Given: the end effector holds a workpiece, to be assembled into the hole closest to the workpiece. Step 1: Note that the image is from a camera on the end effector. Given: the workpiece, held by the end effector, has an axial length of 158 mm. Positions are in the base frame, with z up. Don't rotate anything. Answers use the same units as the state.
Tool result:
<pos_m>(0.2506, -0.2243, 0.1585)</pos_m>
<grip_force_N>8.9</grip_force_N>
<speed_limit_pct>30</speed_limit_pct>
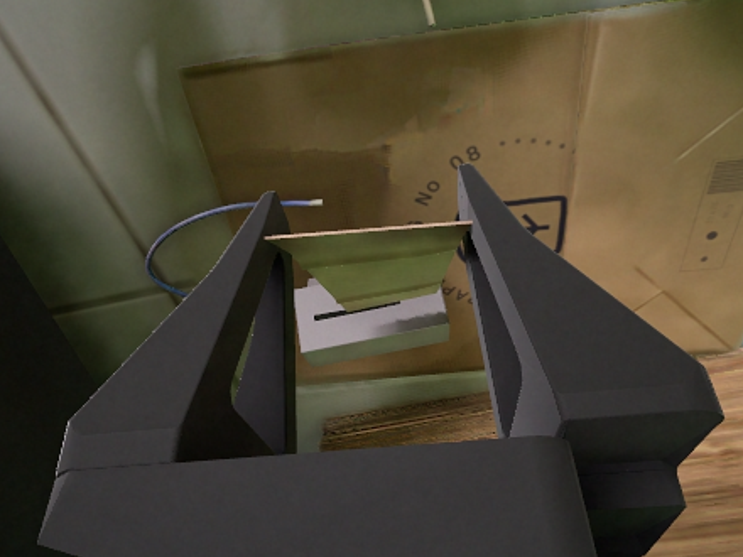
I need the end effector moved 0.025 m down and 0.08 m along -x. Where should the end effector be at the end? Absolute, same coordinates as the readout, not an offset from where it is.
(0.1706, -0.2243, 0.1335)
